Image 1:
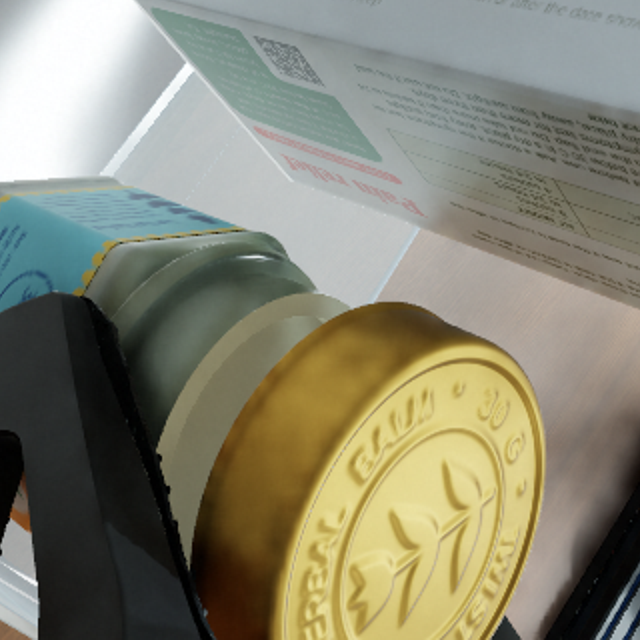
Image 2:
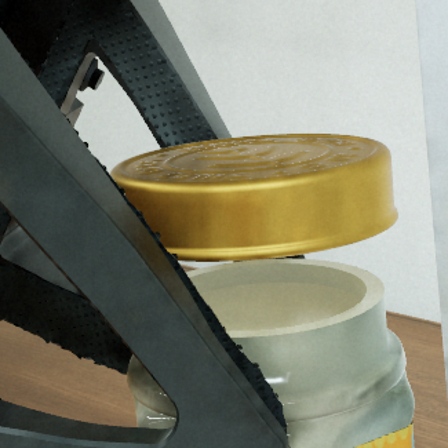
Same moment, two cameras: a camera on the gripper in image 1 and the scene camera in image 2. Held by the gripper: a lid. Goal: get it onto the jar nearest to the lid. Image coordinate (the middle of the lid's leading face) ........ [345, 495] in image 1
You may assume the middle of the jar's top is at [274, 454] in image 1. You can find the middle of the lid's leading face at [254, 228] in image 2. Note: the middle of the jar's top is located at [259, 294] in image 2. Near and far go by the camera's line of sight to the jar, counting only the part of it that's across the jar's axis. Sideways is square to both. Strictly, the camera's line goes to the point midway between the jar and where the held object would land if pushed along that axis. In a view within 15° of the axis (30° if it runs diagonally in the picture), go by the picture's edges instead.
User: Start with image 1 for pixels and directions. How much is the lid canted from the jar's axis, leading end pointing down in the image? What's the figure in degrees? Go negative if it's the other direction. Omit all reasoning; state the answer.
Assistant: -1.5

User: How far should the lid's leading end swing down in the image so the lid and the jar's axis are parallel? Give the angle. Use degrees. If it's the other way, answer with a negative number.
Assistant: +1.5

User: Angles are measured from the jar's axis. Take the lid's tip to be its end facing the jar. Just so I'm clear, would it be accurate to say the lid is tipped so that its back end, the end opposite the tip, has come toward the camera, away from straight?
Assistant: Yes

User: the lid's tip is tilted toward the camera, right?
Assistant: no
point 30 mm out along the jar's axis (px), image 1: [520, 594]
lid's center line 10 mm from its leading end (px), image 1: [423, 542]
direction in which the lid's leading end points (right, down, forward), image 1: [-0.63, -0.15, 0.76]
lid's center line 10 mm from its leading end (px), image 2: [248, 158]
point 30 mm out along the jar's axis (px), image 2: [243, 86]
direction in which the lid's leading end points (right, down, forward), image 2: [0.09, 0.97, 0.24]
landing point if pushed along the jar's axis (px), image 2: [259, 295]
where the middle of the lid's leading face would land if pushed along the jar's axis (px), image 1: [275, 455]

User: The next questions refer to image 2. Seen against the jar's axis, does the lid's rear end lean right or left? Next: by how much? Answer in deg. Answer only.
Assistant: 0.2° left
